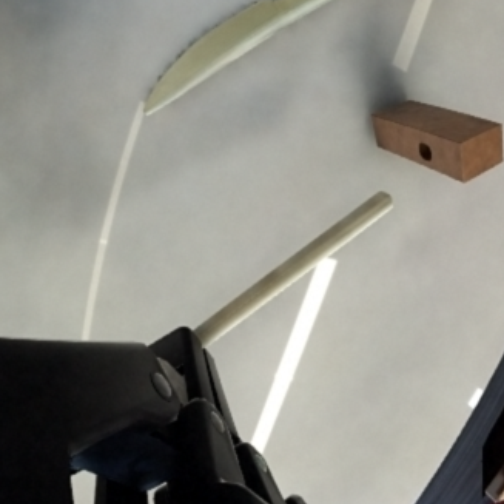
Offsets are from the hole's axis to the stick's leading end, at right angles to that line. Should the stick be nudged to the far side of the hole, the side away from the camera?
Yes
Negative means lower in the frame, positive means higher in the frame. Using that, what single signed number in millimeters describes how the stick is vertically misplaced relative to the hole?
-8.9 mm
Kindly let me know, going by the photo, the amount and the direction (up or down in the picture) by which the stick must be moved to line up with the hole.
Up, 8.9 mm
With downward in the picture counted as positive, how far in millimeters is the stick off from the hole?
+8.9 mm
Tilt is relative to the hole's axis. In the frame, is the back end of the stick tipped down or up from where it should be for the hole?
down
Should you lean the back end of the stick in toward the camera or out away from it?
away
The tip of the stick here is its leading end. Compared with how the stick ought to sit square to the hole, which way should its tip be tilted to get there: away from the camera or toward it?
Toward it
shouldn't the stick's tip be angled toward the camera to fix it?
yes
